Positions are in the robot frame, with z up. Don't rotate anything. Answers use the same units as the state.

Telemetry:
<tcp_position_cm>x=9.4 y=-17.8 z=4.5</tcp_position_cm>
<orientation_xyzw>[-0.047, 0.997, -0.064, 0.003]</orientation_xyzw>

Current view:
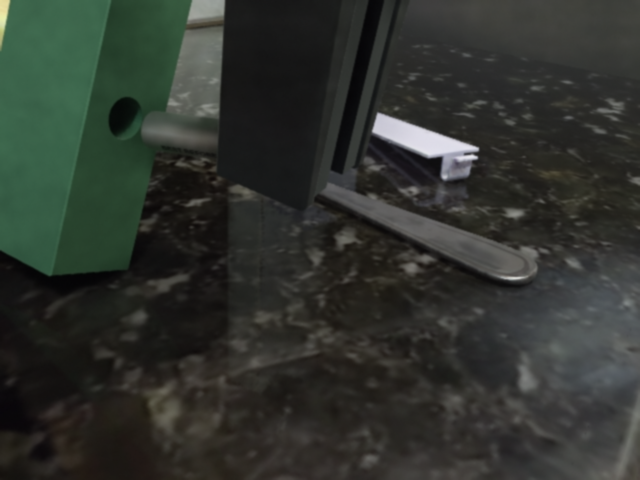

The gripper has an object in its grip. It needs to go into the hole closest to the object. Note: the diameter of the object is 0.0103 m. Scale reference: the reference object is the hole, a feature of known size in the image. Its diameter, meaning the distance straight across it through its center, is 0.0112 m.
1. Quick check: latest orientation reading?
[-0.047, 0.997, -0.064, 0.003]
